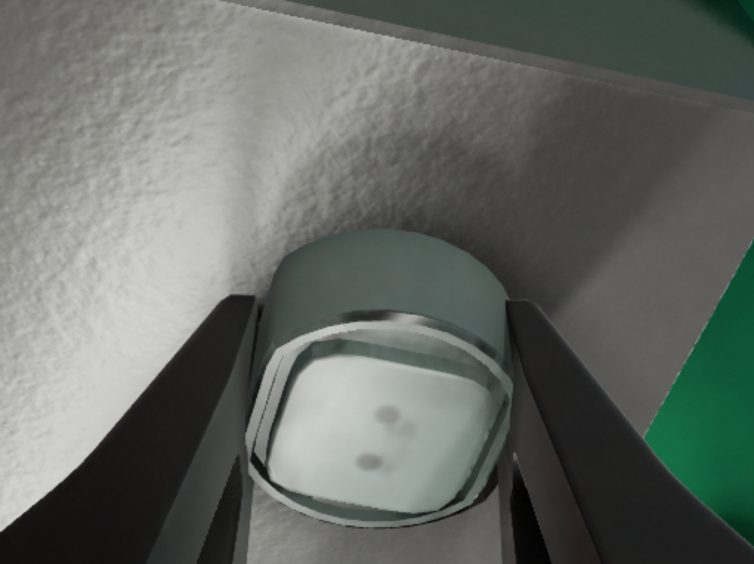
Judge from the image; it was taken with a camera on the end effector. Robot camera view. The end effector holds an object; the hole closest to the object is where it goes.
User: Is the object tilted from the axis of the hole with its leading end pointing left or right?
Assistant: Right

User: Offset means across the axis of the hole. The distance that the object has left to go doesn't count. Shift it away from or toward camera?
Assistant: Away

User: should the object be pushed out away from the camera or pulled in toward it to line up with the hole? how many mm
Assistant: pushed out away from the camera, 16 mm

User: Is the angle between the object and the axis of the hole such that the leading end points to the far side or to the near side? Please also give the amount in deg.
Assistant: Far side, 1.1°

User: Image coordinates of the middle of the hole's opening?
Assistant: (391, 432)

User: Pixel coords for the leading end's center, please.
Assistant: (378, 329)

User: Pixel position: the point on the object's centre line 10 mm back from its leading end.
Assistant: (378, 406)

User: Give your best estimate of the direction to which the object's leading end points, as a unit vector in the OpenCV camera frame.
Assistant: [-0.01, -0.48, 0.88]

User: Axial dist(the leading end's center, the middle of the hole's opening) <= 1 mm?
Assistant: Yes

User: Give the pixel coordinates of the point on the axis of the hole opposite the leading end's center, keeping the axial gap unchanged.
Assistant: (391, 438)

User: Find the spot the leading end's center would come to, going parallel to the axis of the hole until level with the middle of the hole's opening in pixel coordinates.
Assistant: (378, 324)

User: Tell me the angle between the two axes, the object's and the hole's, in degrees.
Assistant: 3.8°
